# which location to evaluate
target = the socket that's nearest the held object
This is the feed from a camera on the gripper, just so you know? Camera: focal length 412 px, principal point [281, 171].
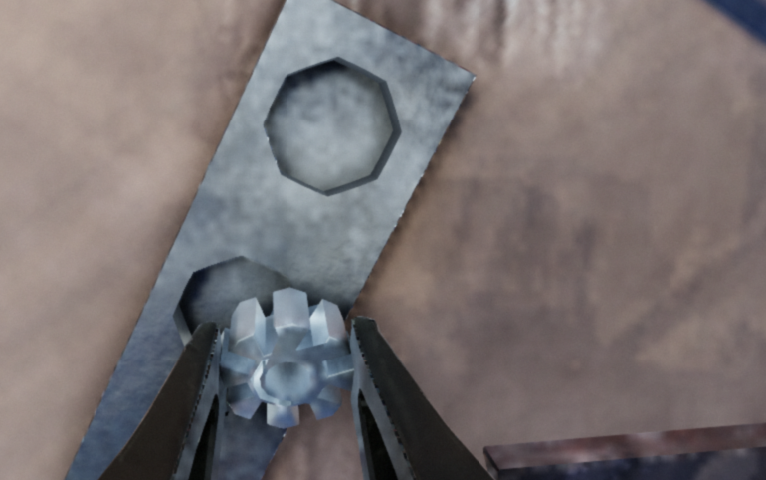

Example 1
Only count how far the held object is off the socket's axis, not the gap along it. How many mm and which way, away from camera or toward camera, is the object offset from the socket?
2.6 mm away from the camera.
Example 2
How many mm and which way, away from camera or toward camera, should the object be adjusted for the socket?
2.6 mm toward the camera.
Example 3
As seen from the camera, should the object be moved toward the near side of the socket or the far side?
near
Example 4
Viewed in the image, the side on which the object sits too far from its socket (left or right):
Right
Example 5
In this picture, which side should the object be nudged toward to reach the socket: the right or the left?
It should be nudged toward the left.
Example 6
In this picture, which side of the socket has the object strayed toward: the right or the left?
It has strayed toward the right.
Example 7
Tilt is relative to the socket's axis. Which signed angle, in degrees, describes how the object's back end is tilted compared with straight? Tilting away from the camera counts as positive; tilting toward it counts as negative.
+14°
